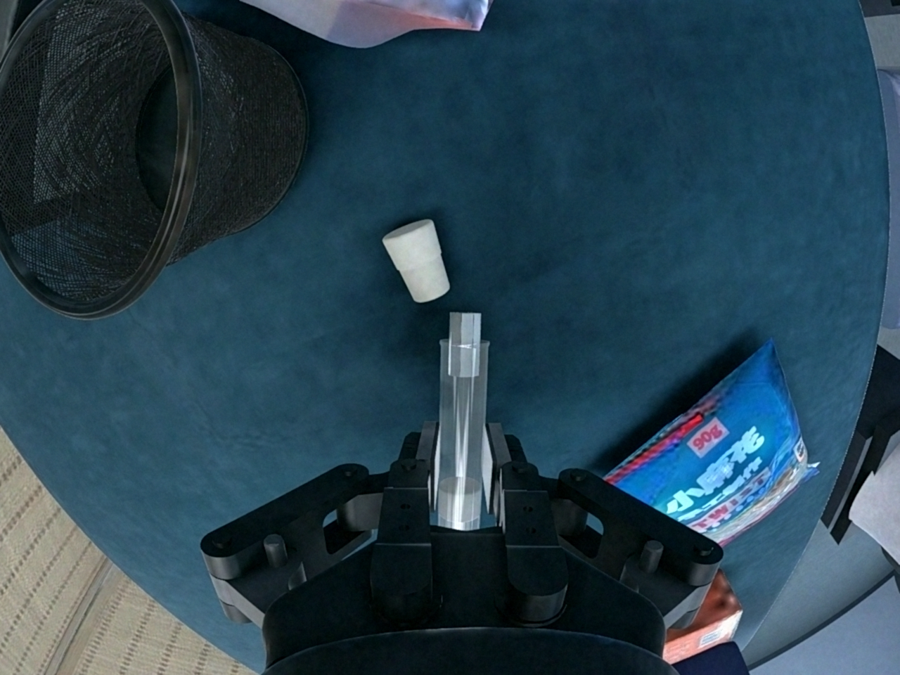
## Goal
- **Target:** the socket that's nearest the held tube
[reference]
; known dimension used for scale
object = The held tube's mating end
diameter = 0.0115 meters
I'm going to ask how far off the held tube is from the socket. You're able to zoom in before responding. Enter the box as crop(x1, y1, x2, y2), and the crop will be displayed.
crop(390, 220, 610, 440)
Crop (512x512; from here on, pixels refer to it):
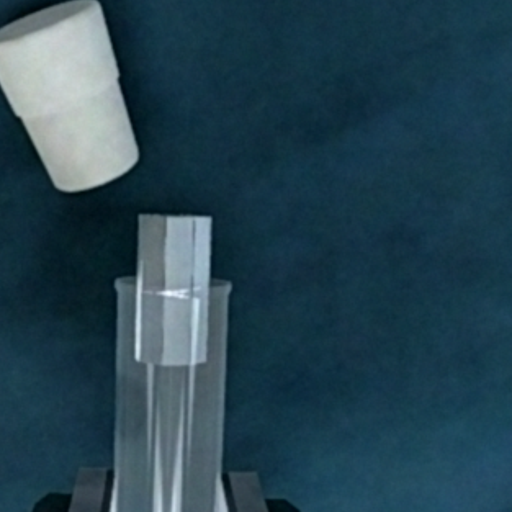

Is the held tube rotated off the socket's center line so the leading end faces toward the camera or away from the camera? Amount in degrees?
20 degrees away

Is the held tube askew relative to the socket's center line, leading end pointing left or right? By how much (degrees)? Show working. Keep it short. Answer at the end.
Leading end at [174, 216]
30 mm back along its center line: [169, 391]
If it were straight, that would be at [226, 360]
The difference has a component of 63.7 px left
At about 5.66 px/mm, that's 63.7 / 5.66 = 11.3 mm
Its back end leans asin(11.3 / 30) = 22° that way, so its leading end points right
Final answer: 22 degrees right

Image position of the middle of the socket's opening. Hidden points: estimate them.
[97, 171]

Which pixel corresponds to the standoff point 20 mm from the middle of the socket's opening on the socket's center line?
[137, 274]

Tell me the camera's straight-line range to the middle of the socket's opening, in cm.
16.0 cm

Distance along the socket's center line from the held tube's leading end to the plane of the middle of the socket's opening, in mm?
11.8 mm

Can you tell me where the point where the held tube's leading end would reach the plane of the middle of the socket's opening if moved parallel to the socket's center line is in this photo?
[151, 153]
